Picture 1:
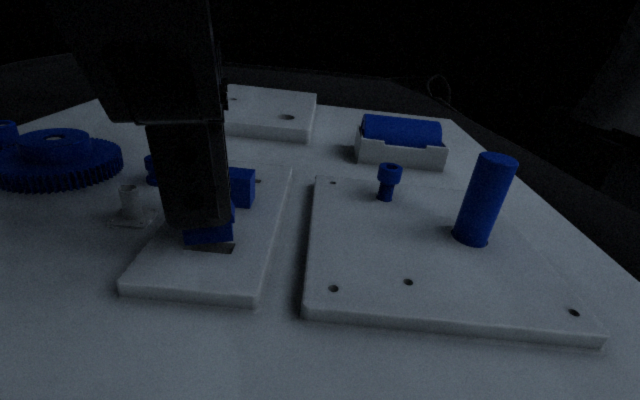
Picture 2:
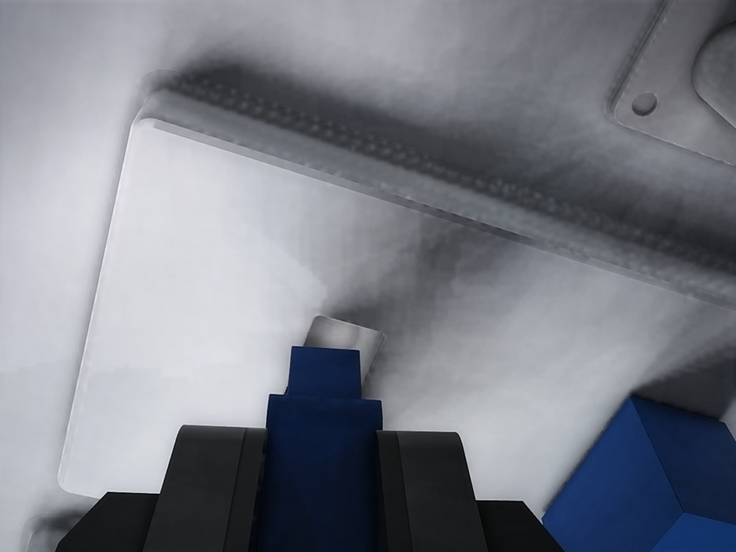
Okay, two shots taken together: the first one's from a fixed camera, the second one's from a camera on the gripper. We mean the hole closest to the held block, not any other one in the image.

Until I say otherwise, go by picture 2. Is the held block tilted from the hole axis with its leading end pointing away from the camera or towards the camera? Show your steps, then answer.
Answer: If it were straight, the held block would be seen about 44° from end-on
It's seen about 40° from end-on
Its tail end leans 44 - 40 = 4° towards the camera, so its leading end points away from the camera
Final answer: Away
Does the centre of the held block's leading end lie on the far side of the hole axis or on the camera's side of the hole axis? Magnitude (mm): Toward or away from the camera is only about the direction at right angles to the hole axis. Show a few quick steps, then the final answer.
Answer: Picture 2: leading end at (319, 421), hole at (320, 393)
Picture 1: leading end at (209, 238), hole at (209, 246)
Let g be the gap along the axis, d the offset away from picture 2's camera, and s the offset to the right in picture 2
s ≈ 0.0 mm
In picture 2 it looks 2.8 mm out along the axis: 0.66 g + 0.75 d = 2.8
In picture 1 it looks 0.3 mm across the axis (right is positive): 1.0 d + 0.06 s = 0.3
Solving: g = 3.9 mm, d = 0.3 mm
Final answer: 0.3 mm to the far side
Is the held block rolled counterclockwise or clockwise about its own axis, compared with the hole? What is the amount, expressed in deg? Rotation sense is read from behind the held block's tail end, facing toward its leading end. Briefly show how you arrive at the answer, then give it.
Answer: Across its leading end, its midline runs from (286, 419) to (351, 423)
Matched to the hole, that would run from (287, 413) to (349, 428)
So it's rolled about 13° counterclockwise
Final answer: 13 deg counterclockwise
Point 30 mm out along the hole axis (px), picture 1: (205, 180)
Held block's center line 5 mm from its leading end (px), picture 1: (208, 228)
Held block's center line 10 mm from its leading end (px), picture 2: (316, 491)
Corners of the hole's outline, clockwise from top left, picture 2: (312, 316), (382, 334), (327, 461), (264, 447)
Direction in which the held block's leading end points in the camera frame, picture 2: [-0.04, -0.49, 0.87]
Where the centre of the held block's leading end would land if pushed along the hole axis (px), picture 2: (320, 396)
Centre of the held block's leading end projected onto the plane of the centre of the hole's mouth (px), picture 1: (210, 246)
